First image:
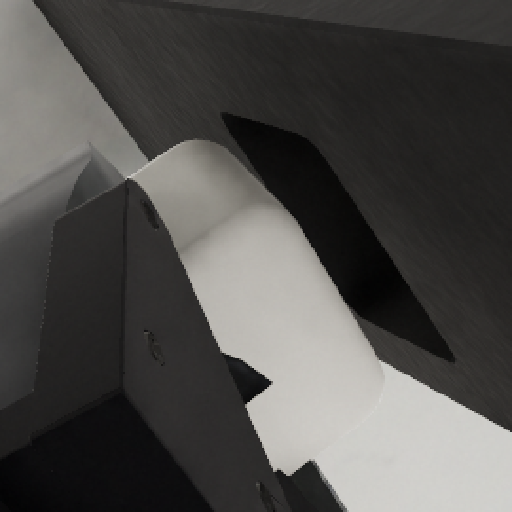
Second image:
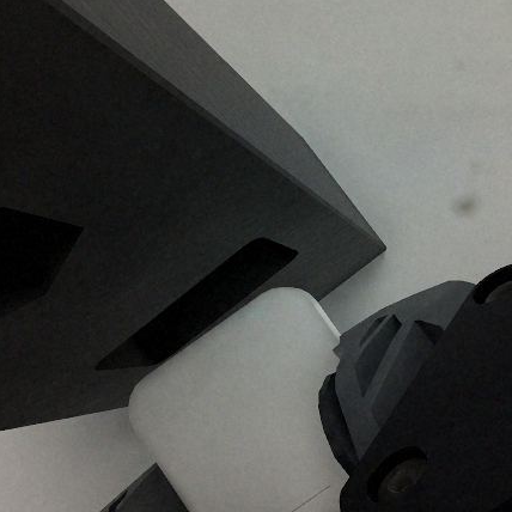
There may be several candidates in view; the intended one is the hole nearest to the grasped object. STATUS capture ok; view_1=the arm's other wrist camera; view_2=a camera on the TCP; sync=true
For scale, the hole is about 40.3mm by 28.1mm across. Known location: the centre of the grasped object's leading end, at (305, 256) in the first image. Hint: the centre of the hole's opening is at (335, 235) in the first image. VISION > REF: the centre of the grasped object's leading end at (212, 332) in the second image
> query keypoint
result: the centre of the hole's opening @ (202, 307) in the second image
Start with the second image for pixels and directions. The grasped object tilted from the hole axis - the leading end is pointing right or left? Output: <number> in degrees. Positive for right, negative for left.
-1

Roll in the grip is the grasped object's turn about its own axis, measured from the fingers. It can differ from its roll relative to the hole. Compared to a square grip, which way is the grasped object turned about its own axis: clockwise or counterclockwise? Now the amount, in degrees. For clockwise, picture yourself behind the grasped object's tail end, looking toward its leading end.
clockwise, 7 degrees

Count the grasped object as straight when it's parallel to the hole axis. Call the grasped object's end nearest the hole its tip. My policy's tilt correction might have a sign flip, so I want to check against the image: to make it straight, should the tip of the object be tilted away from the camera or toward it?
The tip should be tilted away from the camera.

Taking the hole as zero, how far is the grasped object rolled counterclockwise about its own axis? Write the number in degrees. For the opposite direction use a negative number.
-8

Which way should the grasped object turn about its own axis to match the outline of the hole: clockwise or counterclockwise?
counterclockwise
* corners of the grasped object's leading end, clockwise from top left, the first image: (214, 128), (290, 204), (399, 388), (318, 298)
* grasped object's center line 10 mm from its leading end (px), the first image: (245, 300)
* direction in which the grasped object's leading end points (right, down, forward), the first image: [0.81, -0.57, 0.12]
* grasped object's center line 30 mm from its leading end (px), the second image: (302, 463)
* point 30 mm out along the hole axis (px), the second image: (288, 439)
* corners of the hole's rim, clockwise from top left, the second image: (86, 371), (257, 234), (302, 252), (158, 365)
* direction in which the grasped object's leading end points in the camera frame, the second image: [-0.57, -0.81, 0.09]
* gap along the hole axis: 0.0052 m
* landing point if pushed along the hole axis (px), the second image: (198, 310)
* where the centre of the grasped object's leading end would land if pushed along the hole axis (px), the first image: (333, 231)

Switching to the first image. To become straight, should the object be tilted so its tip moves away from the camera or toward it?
It should be tilted so its tip moves away from the camera.
